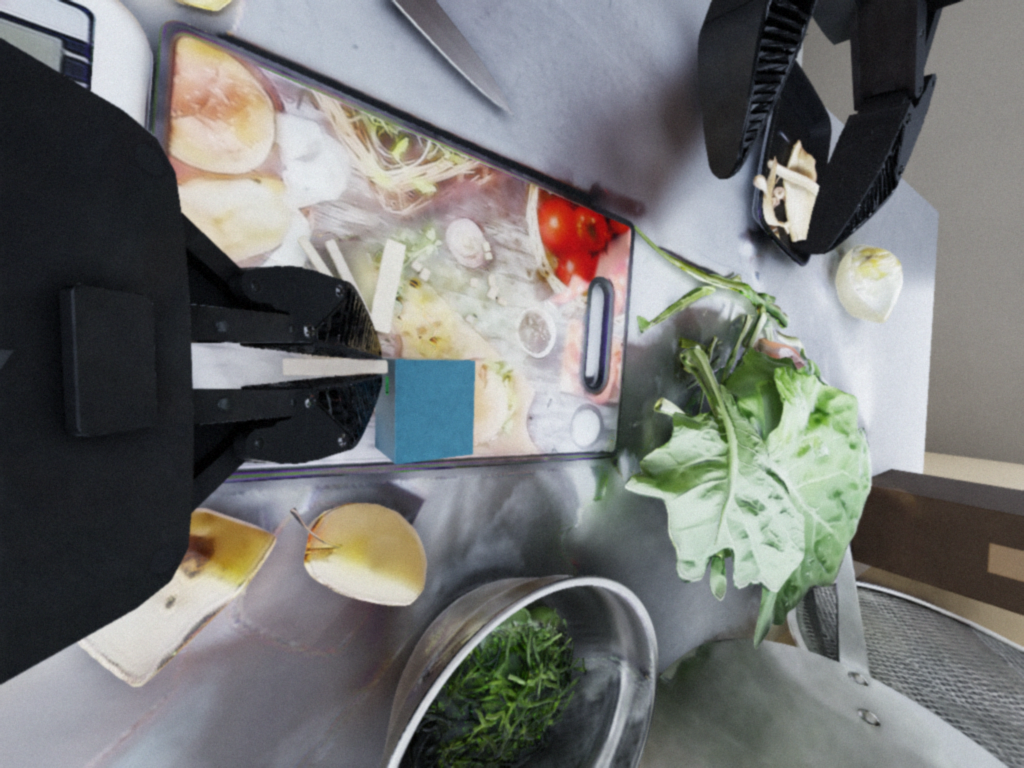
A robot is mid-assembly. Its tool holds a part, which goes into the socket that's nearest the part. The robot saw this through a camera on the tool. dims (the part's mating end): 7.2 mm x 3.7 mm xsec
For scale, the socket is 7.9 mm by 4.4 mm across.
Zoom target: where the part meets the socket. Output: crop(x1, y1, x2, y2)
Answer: crop(310, 320, 410, 420)
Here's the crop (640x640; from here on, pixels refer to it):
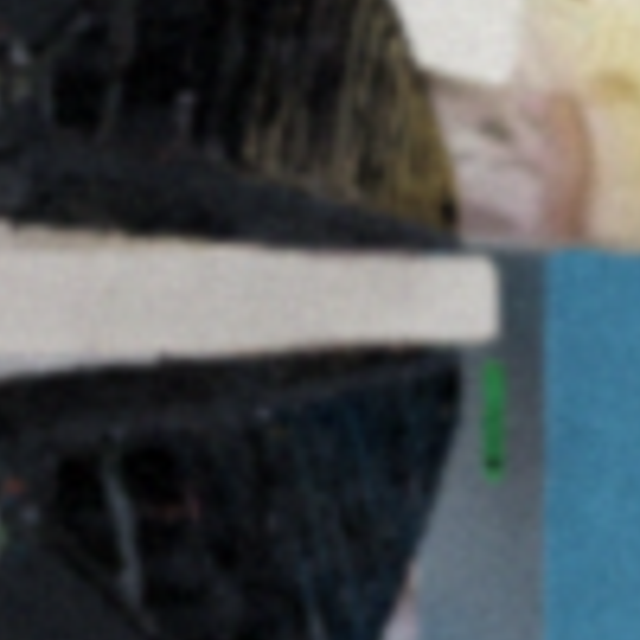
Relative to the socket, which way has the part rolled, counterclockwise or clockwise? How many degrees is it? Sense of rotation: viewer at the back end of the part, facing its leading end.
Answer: Hard to tell from this view: somewhere between 2.0 degrees clockwise and 31.0 degrees counterclockwise. A closer look or another angle would help.
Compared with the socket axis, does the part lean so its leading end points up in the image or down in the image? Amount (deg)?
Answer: 0.1 degrees up
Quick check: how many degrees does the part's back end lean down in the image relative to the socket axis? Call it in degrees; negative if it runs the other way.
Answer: +0.1
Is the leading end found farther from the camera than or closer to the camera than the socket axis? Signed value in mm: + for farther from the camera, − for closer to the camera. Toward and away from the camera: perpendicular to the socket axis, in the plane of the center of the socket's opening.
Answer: -5
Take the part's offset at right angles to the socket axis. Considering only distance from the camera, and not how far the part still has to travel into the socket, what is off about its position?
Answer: It is too close to the camera
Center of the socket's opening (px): [493, 421]
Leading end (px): [493, 301]
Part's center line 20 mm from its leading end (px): [223, 300]
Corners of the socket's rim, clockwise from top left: [485, 370], [501, 374], [500, 472], [484, 466]
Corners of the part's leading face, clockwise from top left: [486, 264], [497, 257], [500, 338], [490, 344]
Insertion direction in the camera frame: [0.83, -0.02, 0.55]
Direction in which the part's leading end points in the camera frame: [0.87, -0.02, 0.50]
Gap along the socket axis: 1 mm
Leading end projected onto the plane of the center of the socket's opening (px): [508, 301]
